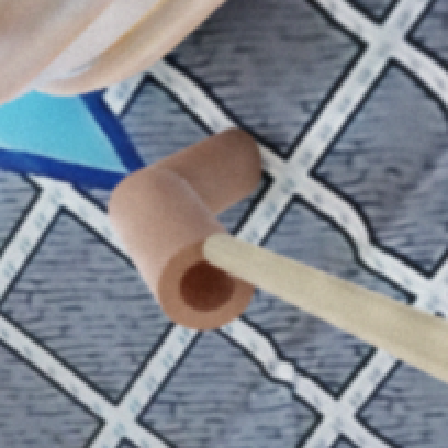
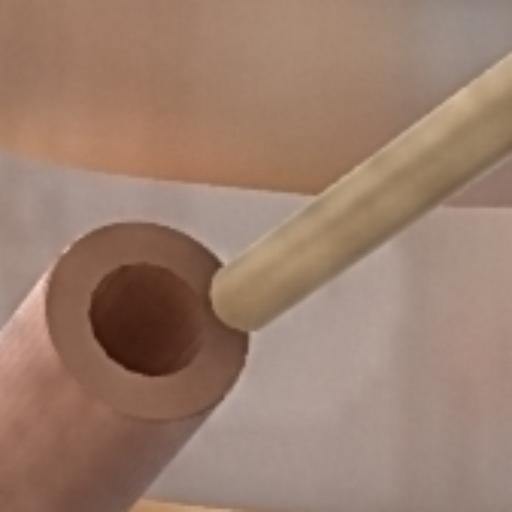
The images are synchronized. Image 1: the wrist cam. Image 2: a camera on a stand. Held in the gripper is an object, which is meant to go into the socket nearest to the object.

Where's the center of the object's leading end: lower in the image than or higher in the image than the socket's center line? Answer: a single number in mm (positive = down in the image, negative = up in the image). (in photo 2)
-2.2
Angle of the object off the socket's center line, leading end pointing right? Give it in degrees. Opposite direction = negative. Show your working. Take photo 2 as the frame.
Leading end at x=236, y=301
30 mm back along its center line: x=429, y=164
If it were straight, that would be at x=362, y=150
The difference has a component of 69.9 px right
At about 12.71 px/mm, that's 69.9 / 12.71 = 5.5 mm
Its rear end leans asin(5.5 / 30) = 11° that way, so its leading end points left
Answer: -11
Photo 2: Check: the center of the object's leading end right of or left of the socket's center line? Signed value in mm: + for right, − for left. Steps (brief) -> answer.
Leading end at x=236, y=301, socket at x=148, y=319
Gap along the axis ≈ 0.9 mm
Pushed straight in, it lands at x=233, y=306
Its miss has a component of 85.3 px right
Scale that way ≈ 12.33 px/mm
Offset = 85.3 / 12.33 = 6.9 mm
Answer: 6.9
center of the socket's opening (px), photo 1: x=207, y=285
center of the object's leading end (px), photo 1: x=217, y=248
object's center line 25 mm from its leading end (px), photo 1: x=270, y=271
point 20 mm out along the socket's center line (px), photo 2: x=228, y=219
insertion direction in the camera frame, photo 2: [-0.35, 0.38, 0.86]
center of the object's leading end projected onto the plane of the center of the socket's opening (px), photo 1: x=216, y=246
